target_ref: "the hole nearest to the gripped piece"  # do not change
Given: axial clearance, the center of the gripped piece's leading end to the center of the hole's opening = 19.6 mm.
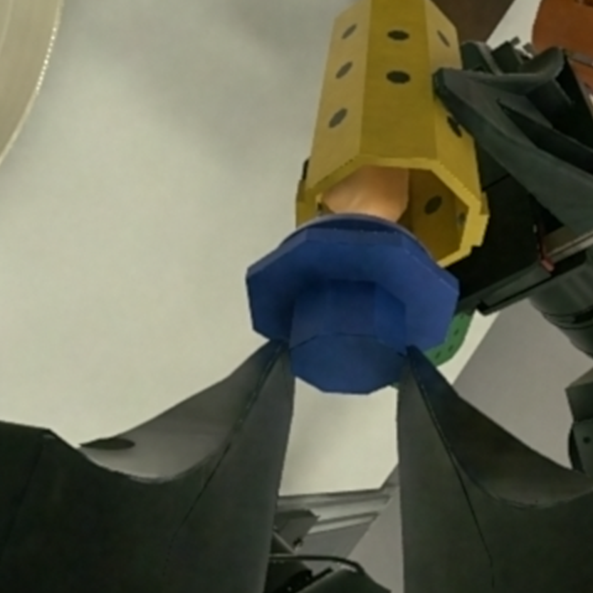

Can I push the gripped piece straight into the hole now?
No. Move the gripped piece 8.8 mm right and 5.5 mm away from the camera. Then push it straight in.
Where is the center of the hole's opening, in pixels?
x=390, y=224
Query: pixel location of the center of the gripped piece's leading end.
x=353, y=263
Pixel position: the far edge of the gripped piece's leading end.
x=352, y=309
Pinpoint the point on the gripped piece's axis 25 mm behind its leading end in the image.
x=347, y=351
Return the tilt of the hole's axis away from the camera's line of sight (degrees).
44.9 deg
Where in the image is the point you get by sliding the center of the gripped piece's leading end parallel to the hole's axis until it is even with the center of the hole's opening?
x=357, y=207
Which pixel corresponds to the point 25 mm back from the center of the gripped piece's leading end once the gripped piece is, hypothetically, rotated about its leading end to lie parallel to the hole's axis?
x=347, y=351
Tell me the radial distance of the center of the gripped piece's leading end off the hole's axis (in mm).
10.4 mm
